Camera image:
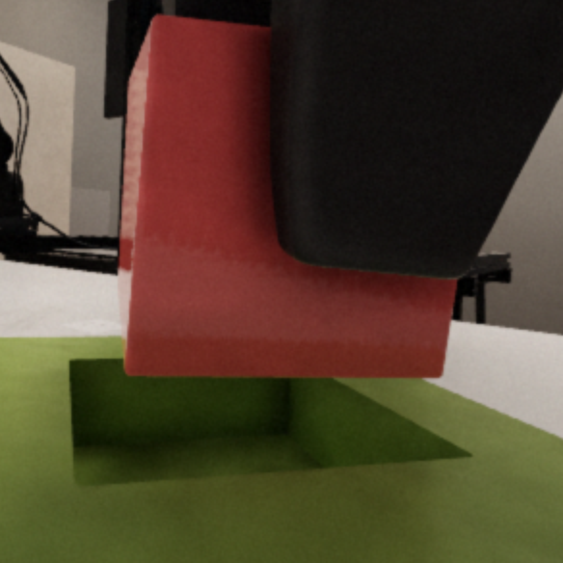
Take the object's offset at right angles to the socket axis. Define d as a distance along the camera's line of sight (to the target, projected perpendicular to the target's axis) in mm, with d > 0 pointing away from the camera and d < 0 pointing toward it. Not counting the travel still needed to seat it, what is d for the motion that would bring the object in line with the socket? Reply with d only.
-6.2
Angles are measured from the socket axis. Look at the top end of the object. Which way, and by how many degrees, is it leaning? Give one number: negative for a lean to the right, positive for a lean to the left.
-3°
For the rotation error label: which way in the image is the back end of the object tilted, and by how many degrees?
Right, 3°
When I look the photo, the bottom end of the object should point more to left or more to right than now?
right
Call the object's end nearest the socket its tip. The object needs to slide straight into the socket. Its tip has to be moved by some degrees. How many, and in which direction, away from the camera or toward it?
7 degrees, toward the camera.
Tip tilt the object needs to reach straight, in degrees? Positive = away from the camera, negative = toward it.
-7°
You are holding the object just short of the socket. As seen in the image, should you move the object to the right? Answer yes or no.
No
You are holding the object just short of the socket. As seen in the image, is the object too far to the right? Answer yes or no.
Yes
